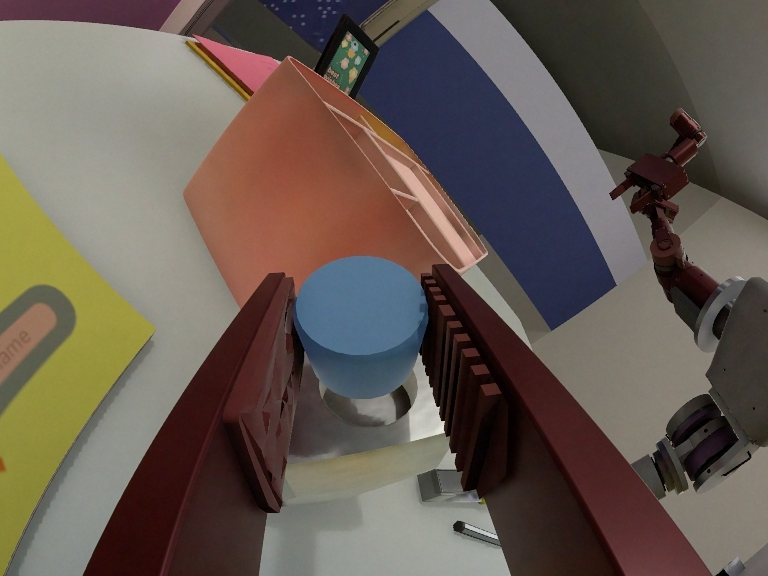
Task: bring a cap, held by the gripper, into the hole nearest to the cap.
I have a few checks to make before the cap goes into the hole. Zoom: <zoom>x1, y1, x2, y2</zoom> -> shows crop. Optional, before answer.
<zoom>230, 190, 490, 450</zoom>
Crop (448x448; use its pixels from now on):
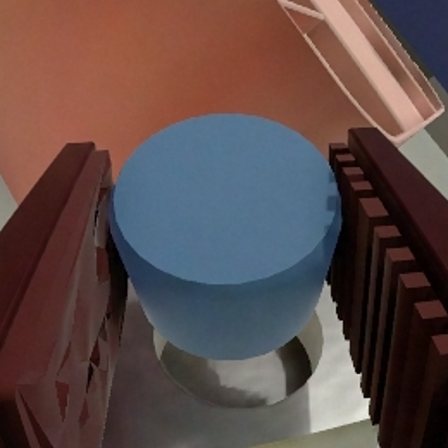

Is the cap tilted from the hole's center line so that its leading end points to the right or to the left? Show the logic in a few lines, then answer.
Leading end at [229, 284]
20 mm back along its center line: [225, 194]
If it were straight, that would be at [236, 180]
The difference has a component of 10.3 px to the left
At about 8.46 px/mm, that's 10.3 / 8.46 = 1.2 mm
Its tail end leans asin(1.2 / 20) = 3° that way, so its leading end points to the right
=> right

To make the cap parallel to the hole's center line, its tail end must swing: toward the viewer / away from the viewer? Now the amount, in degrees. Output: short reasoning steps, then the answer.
If it were straight, the cap would be seen about 38° from end-on
It's seen about 32° from end-on
Its tail end leans 38 - 32 = 6° toward the viewer, so its leading end points away from the viewer
=> away, 6°

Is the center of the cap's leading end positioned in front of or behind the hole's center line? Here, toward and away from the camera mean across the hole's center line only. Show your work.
Leading end at [229, 284], hole at [239, 332]
Gap along the axis ≈ 14.7 mm
Pushed straight in, it lands at [226, 339]
Its miss has a component of 7.4 px toward the viewer
Scale that way ≈ 5.07 px/mm
Offset = 7.4 / 5.07 = 1.5 mm
=> in front
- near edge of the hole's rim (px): [233, 408]
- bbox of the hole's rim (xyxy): [153, 267, 323, 408]
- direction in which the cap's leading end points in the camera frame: [-0.02, 0.68, 0.73]
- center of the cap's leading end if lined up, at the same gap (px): [244, 277]
